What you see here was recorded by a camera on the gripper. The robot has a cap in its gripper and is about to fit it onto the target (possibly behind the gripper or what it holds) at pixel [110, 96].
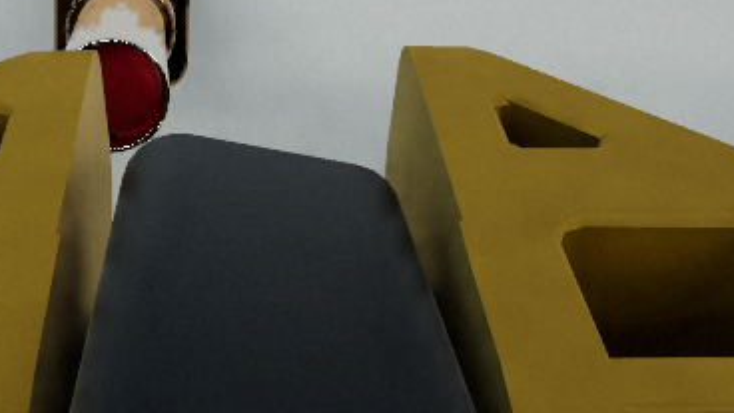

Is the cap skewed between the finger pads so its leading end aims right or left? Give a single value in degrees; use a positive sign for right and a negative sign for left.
0
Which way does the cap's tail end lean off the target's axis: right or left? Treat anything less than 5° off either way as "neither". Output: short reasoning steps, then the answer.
Leading end at [245, 277]
10 mm back along its center line: [249, 377]
If it were straight, that would be at [263, 357]
The difference has a component of 13.9 px left
At about 22.14 px/mm, that's 13.9 / 22.14 = 0.6 mm
Its tail end leans asin(0.6 / 10) = 3° that way, so its leading end points right
Final answer: neither
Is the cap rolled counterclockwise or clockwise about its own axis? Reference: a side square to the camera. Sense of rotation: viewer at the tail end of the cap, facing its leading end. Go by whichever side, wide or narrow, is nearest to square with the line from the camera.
clockwise
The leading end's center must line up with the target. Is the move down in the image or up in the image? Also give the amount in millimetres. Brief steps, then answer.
Leading end at [245, 277], target at [110, 96]
Gap along the axis ≈ 31.1 mm
Pushed straight on, it lands at [214, 136]
Its miss has a component of 42.8 px down in the image
Scale that way ≈ 12.45 px/mm
Offset = 42.8 / 12.45 = 3.4 mm
Final answer: up, 3.4 mm
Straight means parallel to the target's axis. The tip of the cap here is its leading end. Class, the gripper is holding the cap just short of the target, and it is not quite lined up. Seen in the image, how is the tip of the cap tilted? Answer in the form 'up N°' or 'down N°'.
up 6°
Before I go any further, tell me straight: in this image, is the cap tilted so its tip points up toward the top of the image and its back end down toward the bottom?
Yes
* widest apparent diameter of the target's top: 121 px
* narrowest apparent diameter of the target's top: 115 px
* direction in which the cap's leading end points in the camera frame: [-0.04, -0.27, 0.96]
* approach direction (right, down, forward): [-0.10, -0.17, 0.98]
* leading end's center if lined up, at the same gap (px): [91, 220]
